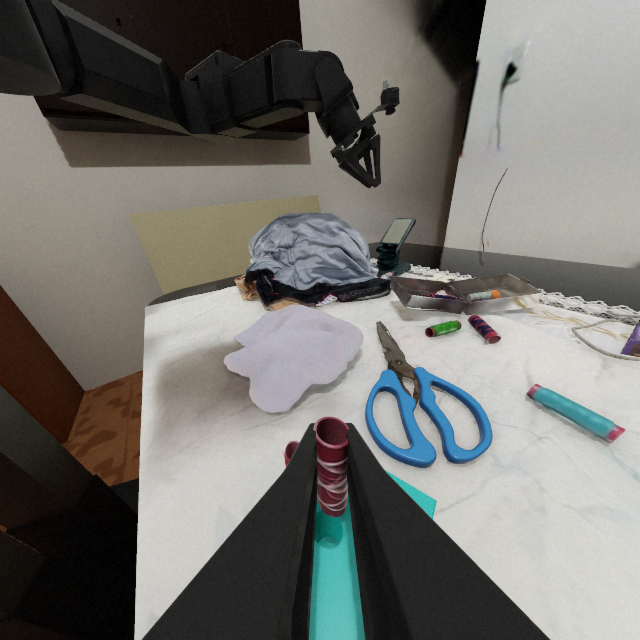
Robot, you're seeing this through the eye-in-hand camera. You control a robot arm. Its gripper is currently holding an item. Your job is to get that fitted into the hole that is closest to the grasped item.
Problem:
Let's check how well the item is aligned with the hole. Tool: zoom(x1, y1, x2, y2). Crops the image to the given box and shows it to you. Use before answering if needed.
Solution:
zoom(240, 410, 400, 570)
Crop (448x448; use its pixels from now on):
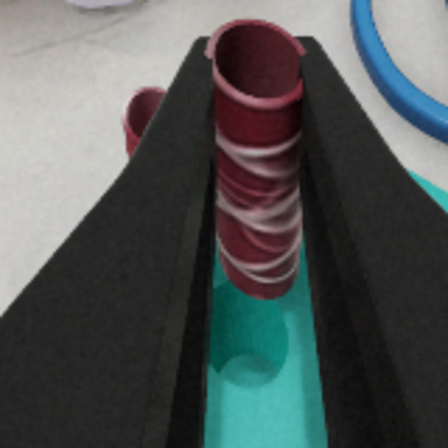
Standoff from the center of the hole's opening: 10.9 mm
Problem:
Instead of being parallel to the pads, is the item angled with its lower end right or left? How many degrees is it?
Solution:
0.1 degrees right
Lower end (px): (257, 254)
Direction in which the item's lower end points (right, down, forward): [0.03, 0.88, 0.48]
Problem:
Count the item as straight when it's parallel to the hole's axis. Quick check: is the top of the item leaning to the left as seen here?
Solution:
No.
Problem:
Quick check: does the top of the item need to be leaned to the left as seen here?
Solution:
Yes.
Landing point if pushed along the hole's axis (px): (261, 282)
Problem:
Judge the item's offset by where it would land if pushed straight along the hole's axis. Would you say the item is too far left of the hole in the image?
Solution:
No
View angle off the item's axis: 22.6 degrees
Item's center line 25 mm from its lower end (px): (257, 180)
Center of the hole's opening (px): (242, 331)
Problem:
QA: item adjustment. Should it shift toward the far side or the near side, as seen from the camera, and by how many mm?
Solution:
Near side, 6.8 mm
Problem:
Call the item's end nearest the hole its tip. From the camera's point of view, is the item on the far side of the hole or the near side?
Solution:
The far side
